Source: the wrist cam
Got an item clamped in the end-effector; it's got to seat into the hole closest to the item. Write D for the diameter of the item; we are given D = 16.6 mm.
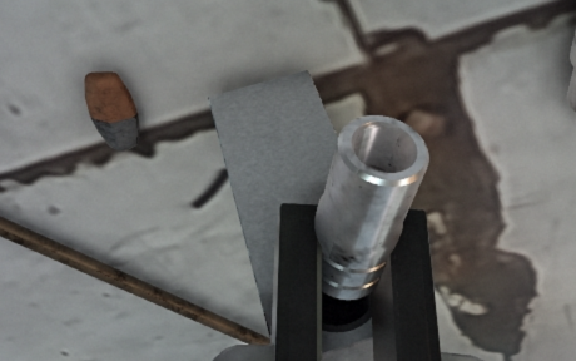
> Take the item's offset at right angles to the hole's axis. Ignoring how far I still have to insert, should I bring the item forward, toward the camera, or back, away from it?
I should bring it back.
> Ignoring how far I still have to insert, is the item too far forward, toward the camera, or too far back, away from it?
It's too far forward.
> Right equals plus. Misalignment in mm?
2 mm
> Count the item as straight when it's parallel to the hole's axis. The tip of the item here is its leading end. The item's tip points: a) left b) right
a
